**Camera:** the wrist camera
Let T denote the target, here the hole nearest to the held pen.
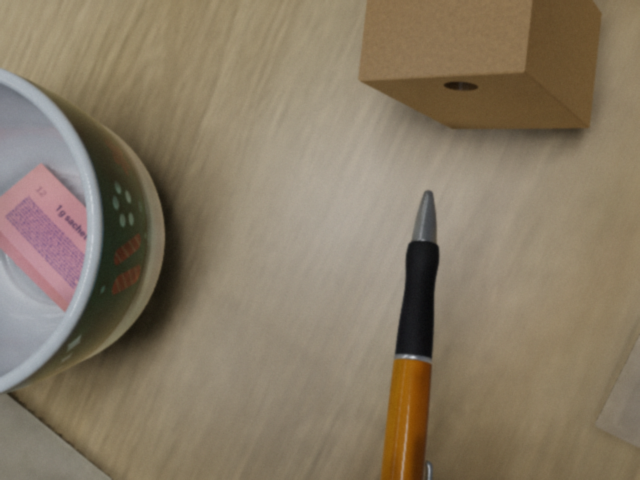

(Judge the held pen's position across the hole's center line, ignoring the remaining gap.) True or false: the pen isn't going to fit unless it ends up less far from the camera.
False

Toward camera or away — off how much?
9.0 mm toward the camera.

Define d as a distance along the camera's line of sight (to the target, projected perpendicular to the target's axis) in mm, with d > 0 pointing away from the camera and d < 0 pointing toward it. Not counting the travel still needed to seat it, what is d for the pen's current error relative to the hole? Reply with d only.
-9.0

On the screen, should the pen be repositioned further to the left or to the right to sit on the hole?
It should be repositioned further to the right.

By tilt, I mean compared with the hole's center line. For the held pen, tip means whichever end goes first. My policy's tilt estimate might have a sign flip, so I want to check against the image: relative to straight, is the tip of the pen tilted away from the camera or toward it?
The tip is tilted away from the camera.

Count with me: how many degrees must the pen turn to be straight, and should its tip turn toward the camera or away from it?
15 degrees, toward the camera.
